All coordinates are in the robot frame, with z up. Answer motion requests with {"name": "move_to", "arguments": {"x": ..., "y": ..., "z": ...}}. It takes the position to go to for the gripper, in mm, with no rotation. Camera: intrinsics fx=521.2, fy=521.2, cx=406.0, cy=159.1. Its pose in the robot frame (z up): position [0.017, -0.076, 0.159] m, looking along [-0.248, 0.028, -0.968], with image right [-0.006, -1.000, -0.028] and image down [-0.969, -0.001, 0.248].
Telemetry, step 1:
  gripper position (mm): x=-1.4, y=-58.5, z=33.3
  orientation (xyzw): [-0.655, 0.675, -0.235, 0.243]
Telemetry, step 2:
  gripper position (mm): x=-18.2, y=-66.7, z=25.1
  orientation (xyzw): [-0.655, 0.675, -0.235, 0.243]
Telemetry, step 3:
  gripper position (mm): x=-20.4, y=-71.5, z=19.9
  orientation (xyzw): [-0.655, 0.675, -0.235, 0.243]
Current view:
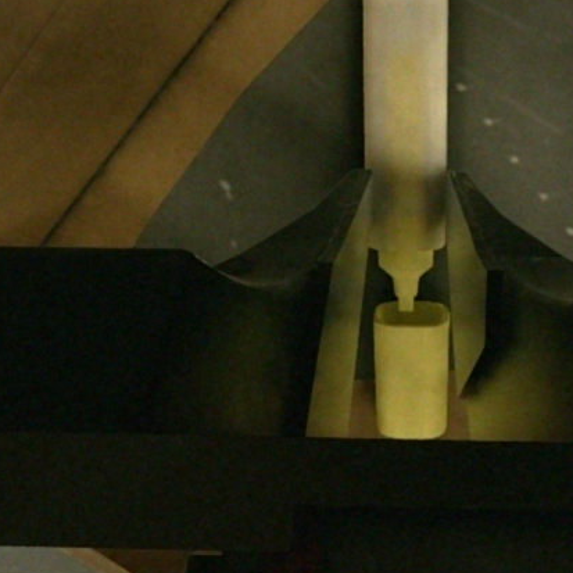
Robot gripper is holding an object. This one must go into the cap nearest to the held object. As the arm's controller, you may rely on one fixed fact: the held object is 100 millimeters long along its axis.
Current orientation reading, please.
[-0.655, 0.675, -0.235, 0.243]

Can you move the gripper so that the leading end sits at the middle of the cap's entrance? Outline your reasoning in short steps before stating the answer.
Now at x=-20.4, y=-71.5, z=19.9
Move by x=-2.2, y=-1.7, z=-1.7
x: -20.4 - 2.2 = -22.6
y: -71.5 - 1.7 = -73.2
z: 19.9 - 1.7 = 18.2
So: {"name": "move_to", "arguments": {"x": -22.6, "y": -73.2, "z": 18.2}}

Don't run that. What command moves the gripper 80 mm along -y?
{"name": "move_to", "arguments": {"x": -20.4, "y": -151.5, "z": 19.9}}
